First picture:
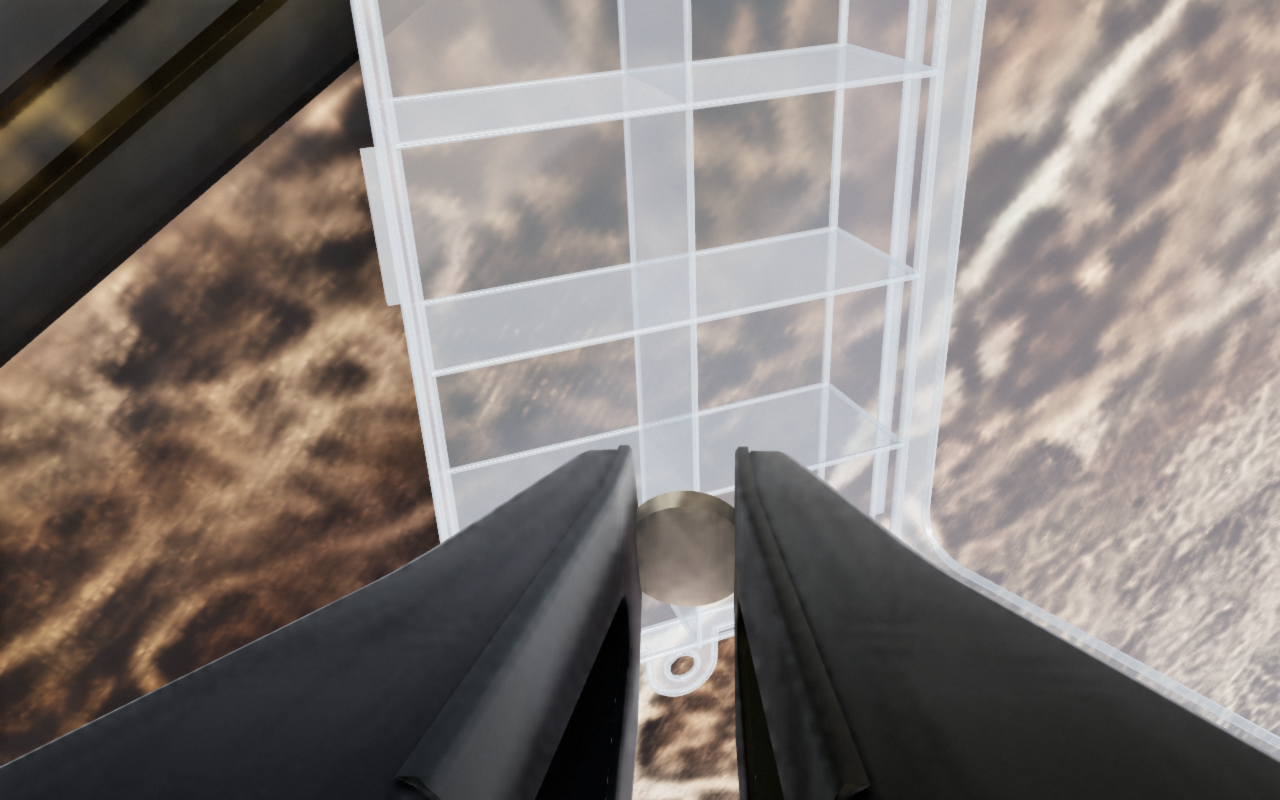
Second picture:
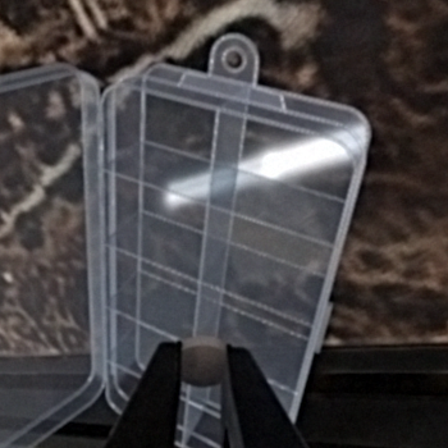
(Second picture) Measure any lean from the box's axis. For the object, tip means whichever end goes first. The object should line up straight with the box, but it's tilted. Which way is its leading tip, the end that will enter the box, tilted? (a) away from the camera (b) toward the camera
a
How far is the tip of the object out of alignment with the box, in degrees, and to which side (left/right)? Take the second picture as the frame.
24 degrees, left
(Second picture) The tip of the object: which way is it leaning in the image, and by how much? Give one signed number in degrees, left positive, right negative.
24°
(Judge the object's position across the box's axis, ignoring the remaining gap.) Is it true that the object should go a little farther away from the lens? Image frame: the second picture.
Yes
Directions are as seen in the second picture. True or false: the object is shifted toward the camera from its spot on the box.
True
